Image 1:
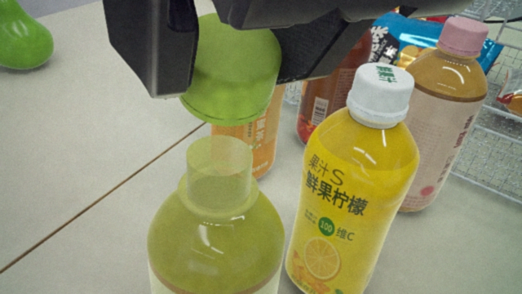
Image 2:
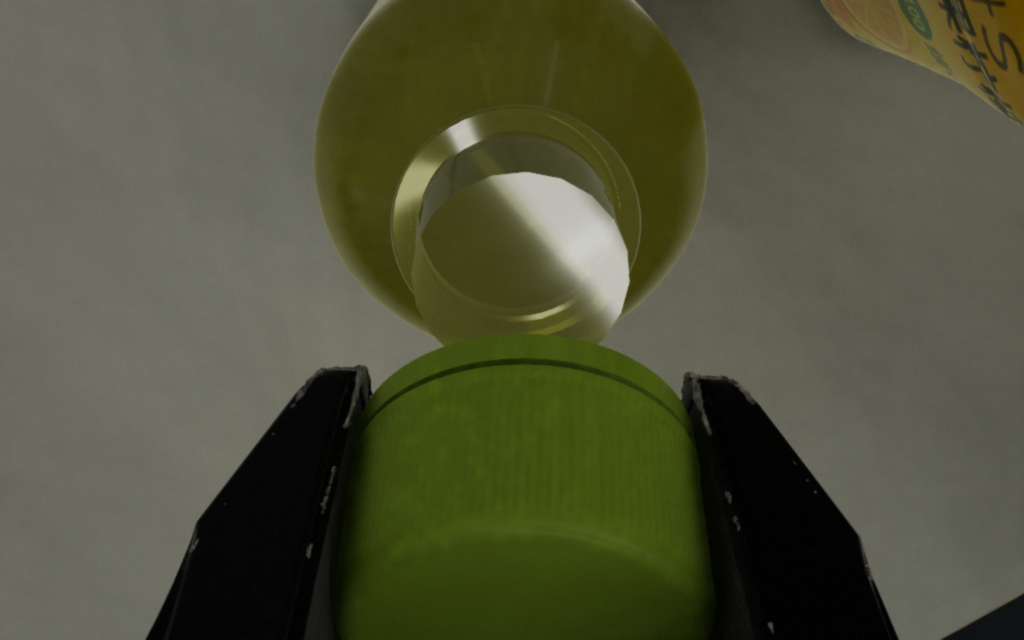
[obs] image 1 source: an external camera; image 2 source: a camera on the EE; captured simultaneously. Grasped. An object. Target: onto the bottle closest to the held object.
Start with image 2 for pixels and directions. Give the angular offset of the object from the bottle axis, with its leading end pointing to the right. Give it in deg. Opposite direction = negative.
3
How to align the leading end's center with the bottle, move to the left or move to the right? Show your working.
Leading end at [524, 450], bottle at [521, 278]
Gap along the axis ≈ 29.1 mm
Pushed straight on, it lands at [516, 316]
Its miss has a component of 6.9 px to the left
Scale that way ≈ 8.95 px/mm
Offset = 6.9 / 8.95 = 0.8 mm
Answer: right
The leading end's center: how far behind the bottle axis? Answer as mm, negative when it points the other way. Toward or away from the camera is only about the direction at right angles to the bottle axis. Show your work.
Image 2: leading end at [524, 450], bottle at [521, 278]
Image 1: leading end at [224, 89], bottle at [219, 154]
Let g be the gap along the axis, d the offset away from image 2's camera, and s the offset to the right in image 2
s ≈ -0.8 mm
In image 2 it looks 15.0 mm out along the axis: 0.37 g + 0.93 d + 0.01 s = 15.0
In image 1 it looks 20.1 mm out along the axis: 0.79 g - 0.57 d + 0.23 s = 20.1
Solving: g = 29.0 mm, d = 4.6 mm
Answer: 4.6
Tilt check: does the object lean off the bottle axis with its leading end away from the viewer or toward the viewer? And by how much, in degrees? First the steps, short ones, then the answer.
If it were straight, the object would be seen about 31° from end-on
It's seen about 50° from end-on
Its rear end leans 50 - 31 = 19° away from the viewer, so its leading end points toward the viewer
Answer: 19 deg toward
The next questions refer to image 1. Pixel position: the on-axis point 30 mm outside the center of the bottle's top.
[221, 79]
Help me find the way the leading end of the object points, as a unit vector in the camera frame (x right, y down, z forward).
[-0.17, 0.55, 0.81]
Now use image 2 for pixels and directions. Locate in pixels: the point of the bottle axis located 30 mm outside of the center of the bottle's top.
[530, 408]
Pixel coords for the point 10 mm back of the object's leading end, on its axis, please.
[524, 546]
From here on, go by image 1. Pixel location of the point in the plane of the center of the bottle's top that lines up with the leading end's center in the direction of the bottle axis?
[222, 162]
